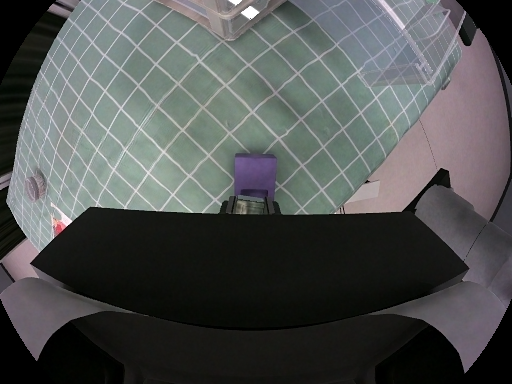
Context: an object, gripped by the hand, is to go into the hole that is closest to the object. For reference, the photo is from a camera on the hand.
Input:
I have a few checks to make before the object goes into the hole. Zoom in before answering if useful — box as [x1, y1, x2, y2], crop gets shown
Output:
[200, 170, 300, 270]
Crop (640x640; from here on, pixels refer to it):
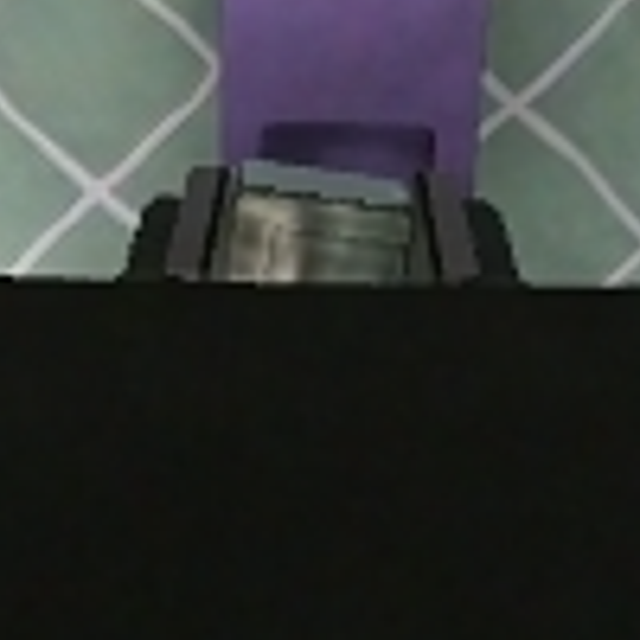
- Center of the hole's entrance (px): (345, 184)
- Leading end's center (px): (312, 226)
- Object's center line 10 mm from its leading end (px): (314, 244)
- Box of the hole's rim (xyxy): [258, 122, 436, 242]
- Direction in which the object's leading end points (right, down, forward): [-0.07, -0.24, 0.97]
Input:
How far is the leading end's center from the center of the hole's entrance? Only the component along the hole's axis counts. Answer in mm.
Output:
Can't tell exactly at this size: about 0 to 18 mm. A closer look would settle it.
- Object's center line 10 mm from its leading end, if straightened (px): (314, 250)
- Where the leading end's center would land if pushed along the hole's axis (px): (310, 201)
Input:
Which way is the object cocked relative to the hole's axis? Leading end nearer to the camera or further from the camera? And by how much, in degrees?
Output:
7° further
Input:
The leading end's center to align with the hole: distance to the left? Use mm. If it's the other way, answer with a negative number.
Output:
-6.9
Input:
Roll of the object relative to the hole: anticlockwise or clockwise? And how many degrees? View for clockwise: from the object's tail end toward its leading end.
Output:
8° clockwise
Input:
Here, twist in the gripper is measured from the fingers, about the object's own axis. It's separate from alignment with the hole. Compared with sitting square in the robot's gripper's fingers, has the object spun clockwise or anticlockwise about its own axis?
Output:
Clockwise
